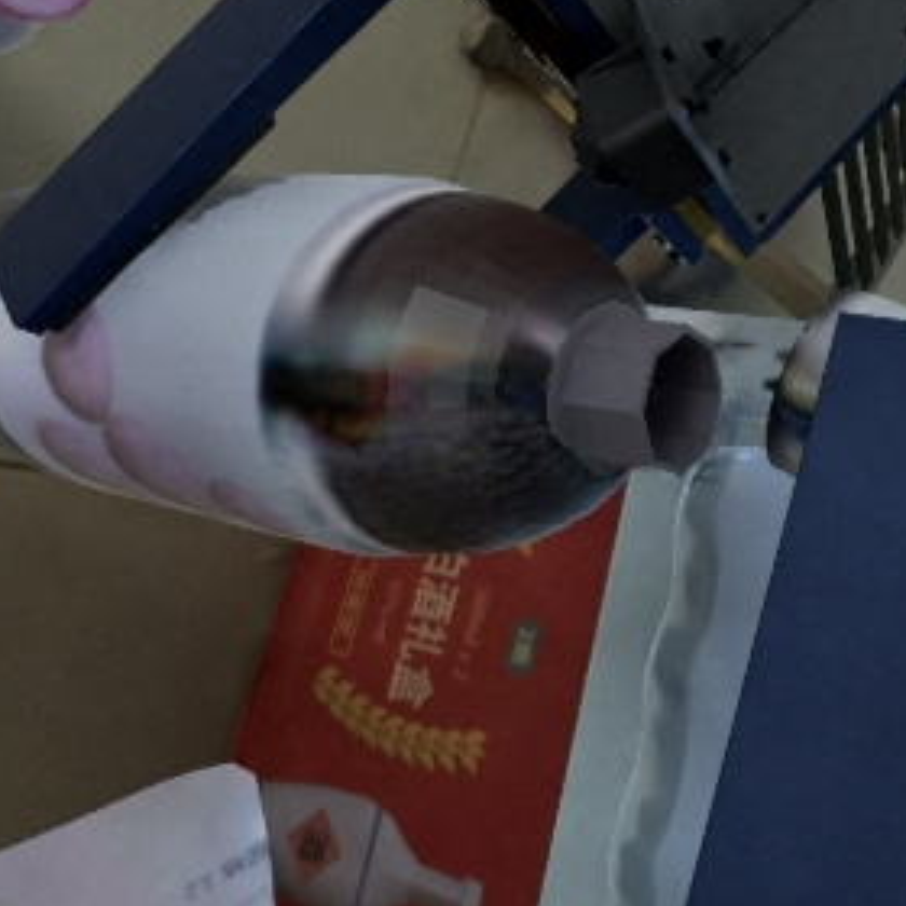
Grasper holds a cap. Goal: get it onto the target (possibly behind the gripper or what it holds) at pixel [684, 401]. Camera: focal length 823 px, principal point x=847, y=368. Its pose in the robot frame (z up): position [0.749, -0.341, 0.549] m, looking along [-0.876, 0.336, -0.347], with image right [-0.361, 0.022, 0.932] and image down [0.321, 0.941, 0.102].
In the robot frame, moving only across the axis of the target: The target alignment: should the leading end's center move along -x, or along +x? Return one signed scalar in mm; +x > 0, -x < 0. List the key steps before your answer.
Move toward the bottom of the picture ≈ 6.3 mm, along [0.40, 0.92, 0.00]
Move to the far side ≈ -0.5 mm, along [-0.92, 0.40, 0.00]
x: 6.3 × 0.4 + -0.5 × -0.92 = 3.0 mm
Answer: 3.0

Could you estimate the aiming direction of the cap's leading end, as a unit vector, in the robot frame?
[-0.09, -0.26, -0.96]

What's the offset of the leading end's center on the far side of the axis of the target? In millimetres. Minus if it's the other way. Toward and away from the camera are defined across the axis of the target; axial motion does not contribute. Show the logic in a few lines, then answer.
Leading end at x=820, y=379, target at x=684, y=401
Gap along the axis ≈ 24.1 mm
Pushed straight on, it lands at x=691, y=364
Its miss has a component of 1.7 px to the far side
Scale that way ≈ 3.07 px/mm
Offset = 1.7 / 3.07 = 0.6 mm
Answer: 0.6

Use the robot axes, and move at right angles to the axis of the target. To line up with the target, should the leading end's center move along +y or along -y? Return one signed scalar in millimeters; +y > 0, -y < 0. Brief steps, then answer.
Move toward the bottom of the picture ≈ 6.3 mm, along [0.40, 0.92, 0.00]
Move to the far side ≈ -0.5 mm, along [-0.92, 0.40, 0.00]
y: 6.3 × 0.92 + -0.5 × 0.4 = 5.6 mm
Answer: 5.6

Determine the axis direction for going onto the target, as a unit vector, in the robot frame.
[0.00, 0.00, -1.00]

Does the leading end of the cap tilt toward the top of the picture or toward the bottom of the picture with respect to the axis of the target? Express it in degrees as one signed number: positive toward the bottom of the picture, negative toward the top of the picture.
-16

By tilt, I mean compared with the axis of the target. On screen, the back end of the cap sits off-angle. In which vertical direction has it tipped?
Down
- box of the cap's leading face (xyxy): [765, 286, 867, 470]
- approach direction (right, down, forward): [-0.93, -0.10, 0.35]
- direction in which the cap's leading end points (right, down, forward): [-0.87, -0.37, 0.33]
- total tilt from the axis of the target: 16 degrees
